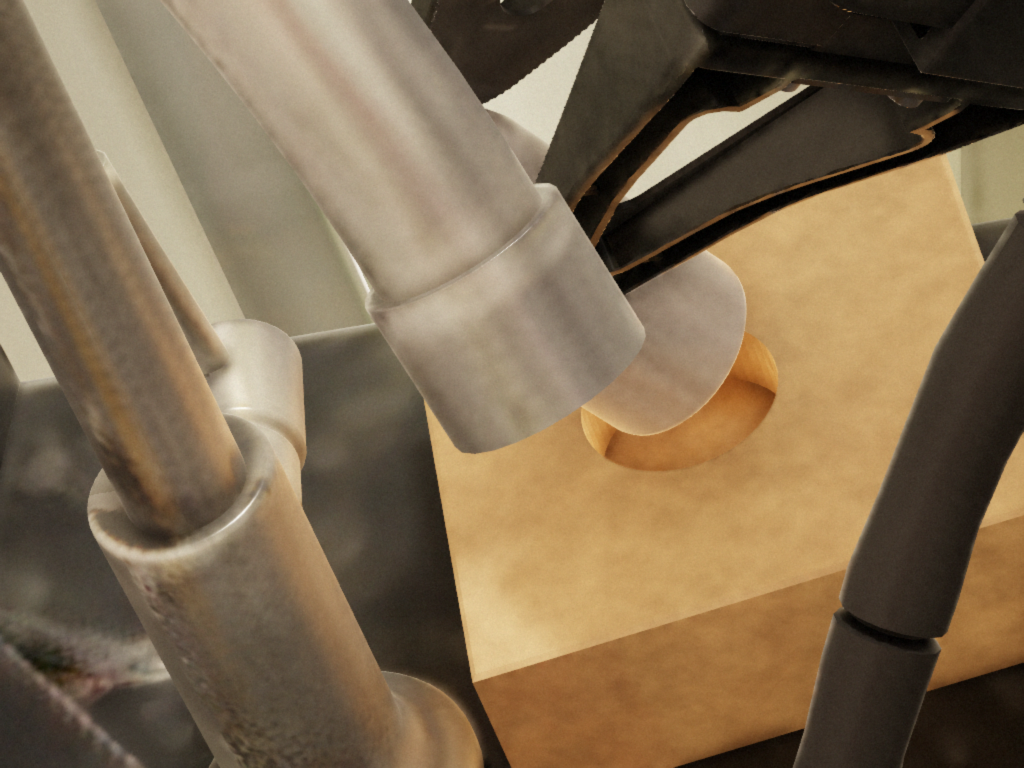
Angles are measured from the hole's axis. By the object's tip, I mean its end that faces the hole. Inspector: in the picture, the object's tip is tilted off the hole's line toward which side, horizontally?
Right

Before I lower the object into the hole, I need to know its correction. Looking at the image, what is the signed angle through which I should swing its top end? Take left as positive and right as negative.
-28.6°

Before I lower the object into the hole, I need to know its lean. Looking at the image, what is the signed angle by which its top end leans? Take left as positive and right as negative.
28.6°

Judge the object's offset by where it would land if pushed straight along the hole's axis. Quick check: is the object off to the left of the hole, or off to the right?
It's off to the right.

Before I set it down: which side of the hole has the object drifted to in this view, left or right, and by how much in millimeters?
Right, 2.1 millimeters

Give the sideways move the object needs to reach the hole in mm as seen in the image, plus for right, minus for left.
-2.1 mm

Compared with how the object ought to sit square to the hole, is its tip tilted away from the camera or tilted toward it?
Away from the camera
